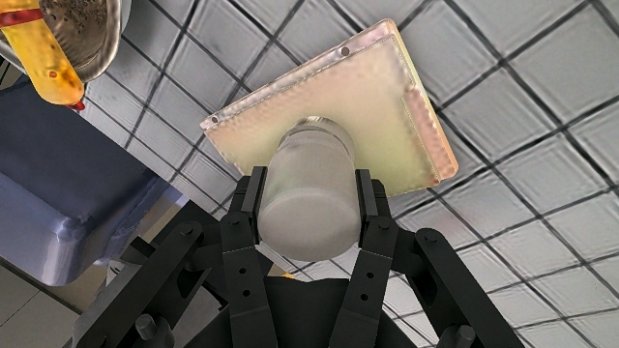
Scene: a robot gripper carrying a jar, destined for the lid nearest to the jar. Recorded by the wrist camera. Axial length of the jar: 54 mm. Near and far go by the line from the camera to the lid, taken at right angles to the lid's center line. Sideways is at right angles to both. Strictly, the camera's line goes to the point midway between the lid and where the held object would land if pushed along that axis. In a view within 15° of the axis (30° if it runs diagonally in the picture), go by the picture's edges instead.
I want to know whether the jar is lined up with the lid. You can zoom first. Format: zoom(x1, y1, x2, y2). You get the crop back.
zoom(220, 80, 430, 290)
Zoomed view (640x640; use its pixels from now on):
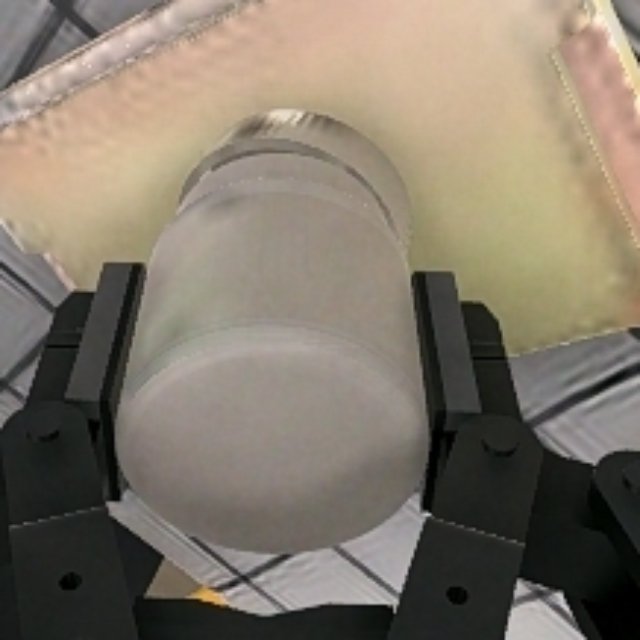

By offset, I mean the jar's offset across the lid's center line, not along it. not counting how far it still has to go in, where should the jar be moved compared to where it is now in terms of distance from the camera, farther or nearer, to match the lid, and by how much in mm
farther, 4.3 mm

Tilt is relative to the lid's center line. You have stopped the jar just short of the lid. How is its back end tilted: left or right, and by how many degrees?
Right, 15°

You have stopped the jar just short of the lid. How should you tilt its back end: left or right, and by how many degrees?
Left, 15°
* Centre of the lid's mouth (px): x=285, y=244
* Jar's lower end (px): x=280, y=248
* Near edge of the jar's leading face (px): x=325, y=161
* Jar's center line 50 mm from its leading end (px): x=271, y=441
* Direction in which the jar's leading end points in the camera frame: [0.03, -0.61, 0.79]
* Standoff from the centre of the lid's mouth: 7.5 mm
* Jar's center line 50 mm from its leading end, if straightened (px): x=180, y=427
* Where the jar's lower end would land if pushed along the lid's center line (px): x=292, y=227
